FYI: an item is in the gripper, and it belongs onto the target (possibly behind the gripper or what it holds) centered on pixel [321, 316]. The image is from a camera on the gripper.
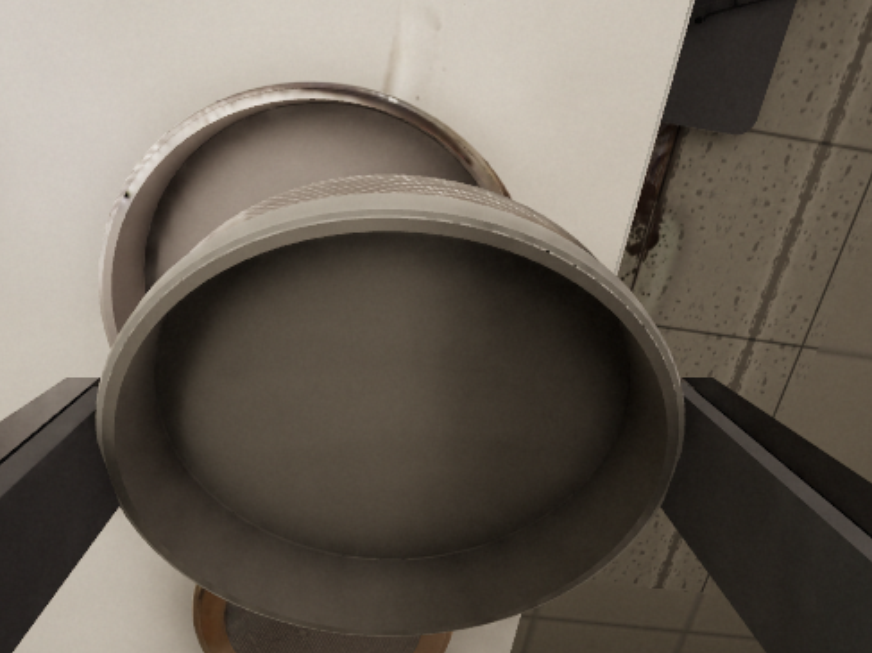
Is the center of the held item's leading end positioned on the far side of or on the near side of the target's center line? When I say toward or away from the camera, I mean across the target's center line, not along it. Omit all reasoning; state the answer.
Far side
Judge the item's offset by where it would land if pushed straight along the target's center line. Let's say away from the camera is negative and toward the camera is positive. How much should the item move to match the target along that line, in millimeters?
+6.2 mm
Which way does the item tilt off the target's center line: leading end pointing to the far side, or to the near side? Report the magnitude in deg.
Near side, 13°
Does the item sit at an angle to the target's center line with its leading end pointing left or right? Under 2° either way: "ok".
ok
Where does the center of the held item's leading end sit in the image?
[394, 408]
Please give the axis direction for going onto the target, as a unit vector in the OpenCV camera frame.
[-0.04, -0.36, 0.93]
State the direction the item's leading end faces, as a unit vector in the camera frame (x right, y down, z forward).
[-0.03, -0.56, 0.83]
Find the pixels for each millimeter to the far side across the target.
6.0
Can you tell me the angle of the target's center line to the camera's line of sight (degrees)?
20°
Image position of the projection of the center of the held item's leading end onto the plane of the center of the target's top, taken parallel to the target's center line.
[393, 361]
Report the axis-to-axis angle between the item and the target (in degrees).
13°
